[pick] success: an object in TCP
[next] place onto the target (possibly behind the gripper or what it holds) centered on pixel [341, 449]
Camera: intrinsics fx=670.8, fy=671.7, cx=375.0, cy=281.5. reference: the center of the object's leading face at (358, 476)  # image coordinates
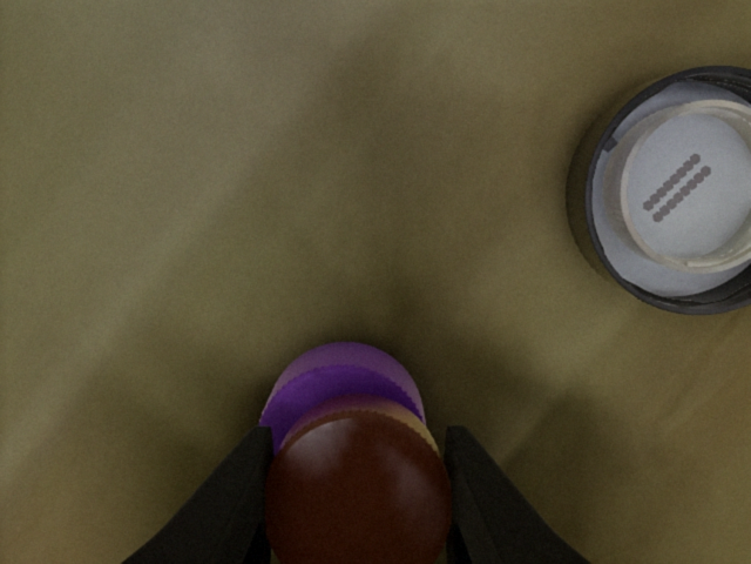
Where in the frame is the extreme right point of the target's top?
(428, 457)
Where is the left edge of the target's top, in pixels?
(254, 442)
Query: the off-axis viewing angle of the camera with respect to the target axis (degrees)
24
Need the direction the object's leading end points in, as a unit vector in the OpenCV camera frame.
[-0.01, 0.01, 1.00]
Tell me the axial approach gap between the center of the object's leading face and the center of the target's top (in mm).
3.2
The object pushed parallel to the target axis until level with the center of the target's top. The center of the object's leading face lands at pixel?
(359, 468)
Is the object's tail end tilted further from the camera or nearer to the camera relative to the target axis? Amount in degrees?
10 deg nearer
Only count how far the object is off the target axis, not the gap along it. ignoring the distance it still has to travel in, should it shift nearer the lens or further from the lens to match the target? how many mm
nearer the lens, 3.3 mm
